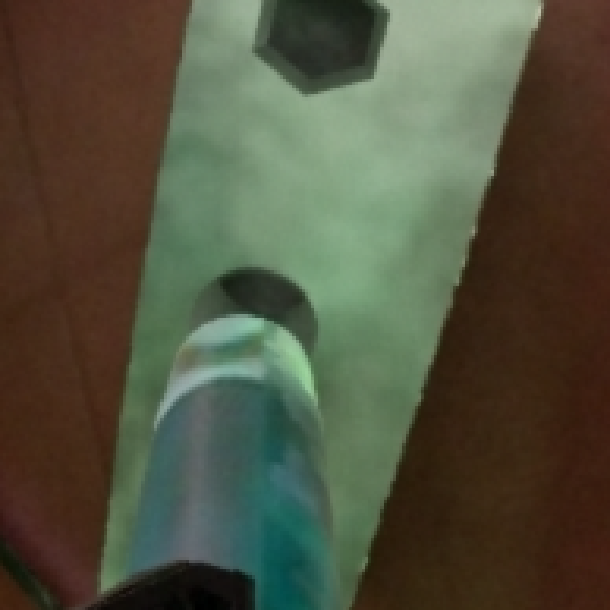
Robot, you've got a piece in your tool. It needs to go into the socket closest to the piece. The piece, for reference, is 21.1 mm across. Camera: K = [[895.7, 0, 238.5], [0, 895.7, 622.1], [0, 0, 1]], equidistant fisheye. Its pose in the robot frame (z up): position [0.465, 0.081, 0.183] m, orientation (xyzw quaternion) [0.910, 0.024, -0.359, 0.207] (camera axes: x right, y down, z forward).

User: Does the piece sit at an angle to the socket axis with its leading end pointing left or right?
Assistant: left
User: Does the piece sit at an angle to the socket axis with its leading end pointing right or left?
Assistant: left
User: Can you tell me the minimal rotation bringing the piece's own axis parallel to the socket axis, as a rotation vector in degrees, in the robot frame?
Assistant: [-2, -4, 0]
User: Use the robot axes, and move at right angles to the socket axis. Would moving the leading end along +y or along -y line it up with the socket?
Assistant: -y
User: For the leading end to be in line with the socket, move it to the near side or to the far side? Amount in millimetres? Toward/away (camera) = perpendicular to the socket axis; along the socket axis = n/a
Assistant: far side, 2.4 mm
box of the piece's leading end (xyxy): [172, 313, 311, 438]
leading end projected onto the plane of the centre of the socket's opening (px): (255, 316)
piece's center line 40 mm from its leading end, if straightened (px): (208, 530)
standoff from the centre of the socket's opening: 26.8 mm
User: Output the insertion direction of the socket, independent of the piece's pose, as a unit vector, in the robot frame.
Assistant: [-0.55, 0.26, -0.79]
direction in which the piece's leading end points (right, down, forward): [0.02, -0.65, 0.76]
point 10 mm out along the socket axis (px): (248, 350)
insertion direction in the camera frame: [0.09, -0.63, 0.77]
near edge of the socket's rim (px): (266, 269)
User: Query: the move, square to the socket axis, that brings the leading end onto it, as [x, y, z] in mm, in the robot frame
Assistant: [-1.0, -2.2, 0.0]
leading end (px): (241, 378)
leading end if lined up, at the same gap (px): (238, 392)
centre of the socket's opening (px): (252, 329)
